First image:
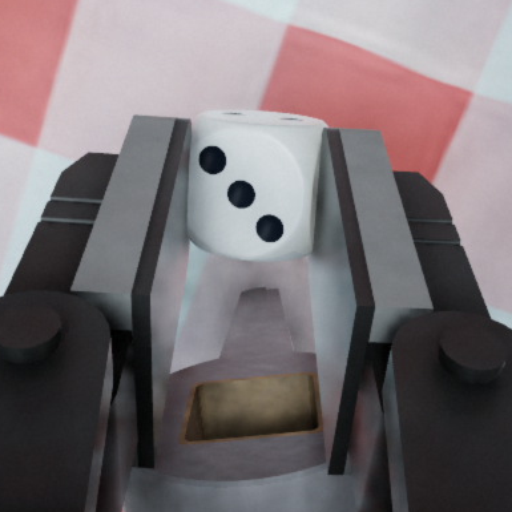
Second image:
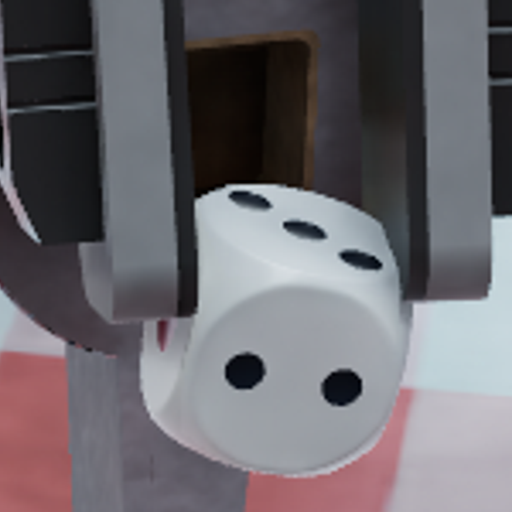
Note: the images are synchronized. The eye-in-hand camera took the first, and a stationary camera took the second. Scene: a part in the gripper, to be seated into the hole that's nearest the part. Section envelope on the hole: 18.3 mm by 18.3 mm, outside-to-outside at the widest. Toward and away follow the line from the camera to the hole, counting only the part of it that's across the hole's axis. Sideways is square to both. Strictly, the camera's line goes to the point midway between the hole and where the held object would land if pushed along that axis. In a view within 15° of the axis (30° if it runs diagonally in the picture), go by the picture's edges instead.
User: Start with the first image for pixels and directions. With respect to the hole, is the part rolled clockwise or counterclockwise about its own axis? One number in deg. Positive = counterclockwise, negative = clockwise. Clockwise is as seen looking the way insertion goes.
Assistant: -13
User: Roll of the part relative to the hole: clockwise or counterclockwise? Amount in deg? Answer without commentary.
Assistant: clockwise, 13°
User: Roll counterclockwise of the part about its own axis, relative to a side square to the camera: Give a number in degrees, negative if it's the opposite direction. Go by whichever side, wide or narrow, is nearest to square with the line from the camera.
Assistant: -13
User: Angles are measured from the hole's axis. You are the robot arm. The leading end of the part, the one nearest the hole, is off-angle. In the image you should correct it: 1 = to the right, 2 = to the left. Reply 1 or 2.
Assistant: 1
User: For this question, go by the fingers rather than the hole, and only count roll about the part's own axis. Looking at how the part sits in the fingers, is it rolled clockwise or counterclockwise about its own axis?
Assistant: clockwise
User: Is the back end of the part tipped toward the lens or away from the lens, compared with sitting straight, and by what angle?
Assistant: Toward the lens, 2°
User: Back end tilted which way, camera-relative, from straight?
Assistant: Toward the camera.
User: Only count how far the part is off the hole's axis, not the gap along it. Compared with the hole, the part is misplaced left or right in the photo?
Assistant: Right
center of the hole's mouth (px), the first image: (253, 405)
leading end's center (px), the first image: (254, 244)
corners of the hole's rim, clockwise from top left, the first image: (196, 384), (312, 373), (319, 429), (183, 442)
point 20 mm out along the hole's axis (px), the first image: (238, 273)
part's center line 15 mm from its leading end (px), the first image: (261, 136)
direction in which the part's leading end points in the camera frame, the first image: [-0.07, 0.96, 0.26]
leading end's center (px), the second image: (259, 280)
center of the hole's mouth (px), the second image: (201, 147)
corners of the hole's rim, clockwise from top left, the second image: (98, 58), (310, 37), (301, 234), (92, 257)
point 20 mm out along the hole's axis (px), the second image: (276, 253)
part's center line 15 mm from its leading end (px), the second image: (288, 364)
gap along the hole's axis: 23.8 mm
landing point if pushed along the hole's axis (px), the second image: (170, 153)
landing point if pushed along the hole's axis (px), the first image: (271, 402)
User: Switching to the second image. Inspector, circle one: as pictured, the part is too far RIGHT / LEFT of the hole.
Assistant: Left
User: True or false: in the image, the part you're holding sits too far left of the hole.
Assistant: True
